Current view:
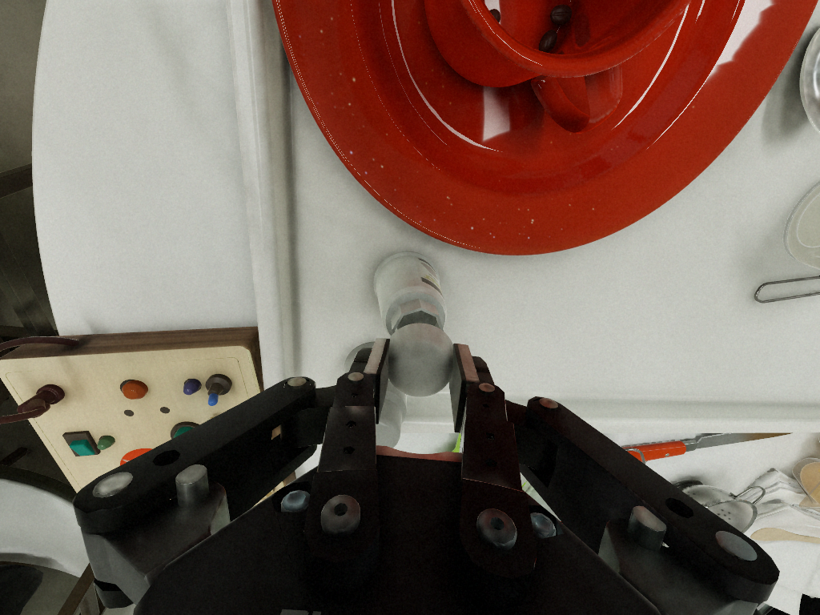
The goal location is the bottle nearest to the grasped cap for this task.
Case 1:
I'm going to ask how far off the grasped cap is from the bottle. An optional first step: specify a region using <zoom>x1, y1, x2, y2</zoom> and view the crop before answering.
<zoom>380, 290, 500, 410</zoom>
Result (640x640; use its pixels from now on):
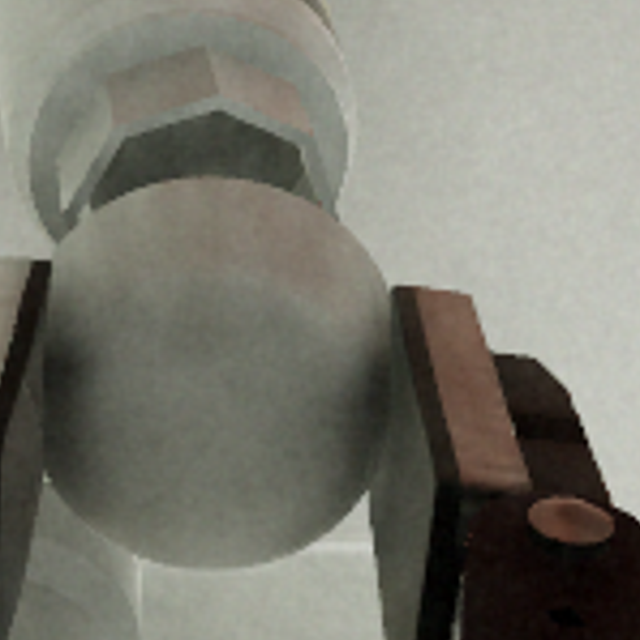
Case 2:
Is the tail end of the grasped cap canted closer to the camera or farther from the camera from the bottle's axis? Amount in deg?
closer, 4°
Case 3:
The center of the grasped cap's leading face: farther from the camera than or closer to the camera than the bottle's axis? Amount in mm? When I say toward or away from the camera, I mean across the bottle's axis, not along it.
farther, 3.2 mm
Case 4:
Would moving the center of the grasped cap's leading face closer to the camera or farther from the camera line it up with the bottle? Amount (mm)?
closer, 3.2 mm
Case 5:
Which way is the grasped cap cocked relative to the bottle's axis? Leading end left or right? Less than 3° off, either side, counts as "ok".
right
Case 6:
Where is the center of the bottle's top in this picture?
(203, 220)
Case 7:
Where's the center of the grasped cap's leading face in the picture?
(211, 340)
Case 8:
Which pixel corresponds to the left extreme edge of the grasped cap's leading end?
(33, 367)
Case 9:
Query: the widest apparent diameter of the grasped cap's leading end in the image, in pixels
368 px
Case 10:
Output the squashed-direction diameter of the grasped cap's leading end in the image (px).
312 px
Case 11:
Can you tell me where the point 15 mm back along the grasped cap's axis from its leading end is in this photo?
(207, 440)
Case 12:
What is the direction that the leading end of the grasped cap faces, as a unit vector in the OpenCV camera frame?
[0.05, -0.41, 0.91]
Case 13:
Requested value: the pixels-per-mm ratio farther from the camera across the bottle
9.1
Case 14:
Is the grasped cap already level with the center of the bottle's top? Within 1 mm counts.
no
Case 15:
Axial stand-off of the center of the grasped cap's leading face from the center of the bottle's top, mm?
15.1 mm
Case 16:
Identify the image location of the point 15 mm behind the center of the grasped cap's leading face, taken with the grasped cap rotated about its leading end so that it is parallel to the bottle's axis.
(235, 444)
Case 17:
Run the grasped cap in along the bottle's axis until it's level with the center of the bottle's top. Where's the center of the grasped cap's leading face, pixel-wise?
(192, 252)
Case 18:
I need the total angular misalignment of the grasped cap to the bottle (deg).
9°
